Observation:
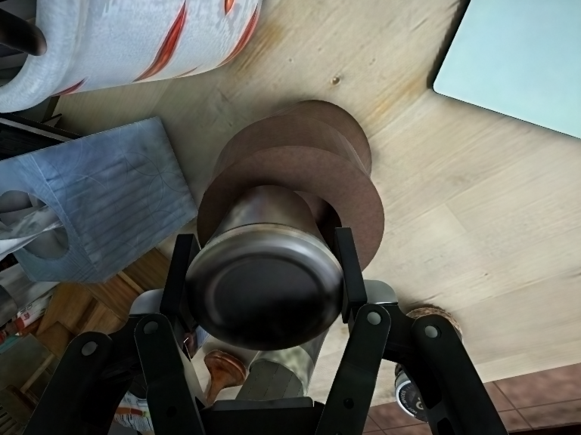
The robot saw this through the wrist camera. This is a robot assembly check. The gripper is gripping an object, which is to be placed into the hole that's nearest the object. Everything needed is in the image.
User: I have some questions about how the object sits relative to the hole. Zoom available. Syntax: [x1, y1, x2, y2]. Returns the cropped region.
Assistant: [120, 30, 420, 330]
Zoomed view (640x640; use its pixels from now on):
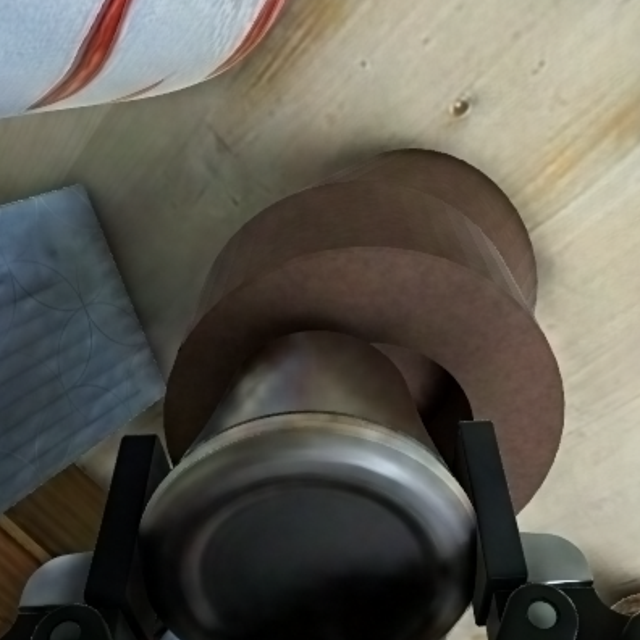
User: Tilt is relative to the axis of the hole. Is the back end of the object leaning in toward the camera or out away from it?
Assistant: toward
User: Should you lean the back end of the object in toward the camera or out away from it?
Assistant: away
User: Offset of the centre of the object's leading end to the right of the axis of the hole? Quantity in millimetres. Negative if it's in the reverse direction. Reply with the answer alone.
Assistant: -12.7
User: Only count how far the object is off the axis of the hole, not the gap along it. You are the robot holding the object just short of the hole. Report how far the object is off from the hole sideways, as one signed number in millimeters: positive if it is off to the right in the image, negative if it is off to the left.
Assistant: -12.7 mm
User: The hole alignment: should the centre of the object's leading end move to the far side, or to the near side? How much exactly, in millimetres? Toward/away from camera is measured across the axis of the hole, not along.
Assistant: Far side, 16.8 mm
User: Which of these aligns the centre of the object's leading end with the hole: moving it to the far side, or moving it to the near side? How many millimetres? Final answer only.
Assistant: Far side, 16.8 mm
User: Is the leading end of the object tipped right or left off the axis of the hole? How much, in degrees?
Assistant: Right, 0.2°
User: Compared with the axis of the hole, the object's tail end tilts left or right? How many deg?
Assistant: Left, 0.2°
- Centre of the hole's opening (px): (365, 437)
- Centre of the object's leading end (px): (318, 413)
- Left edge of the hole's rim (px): (257, 440)
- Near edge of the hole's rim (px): (365, 341)
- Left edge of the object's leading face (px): (224, 415)
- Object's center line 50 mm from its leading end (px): (313, 541)
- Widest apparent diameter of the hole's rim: 217 px
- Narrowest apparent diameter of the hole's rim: 174 px
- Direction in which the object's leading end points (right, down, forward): [-0.03, -0.50, 0.87]
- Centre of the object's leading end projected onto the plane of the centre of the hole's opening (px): (319, 389)
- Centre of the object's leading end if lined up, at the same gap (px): (367, 463)
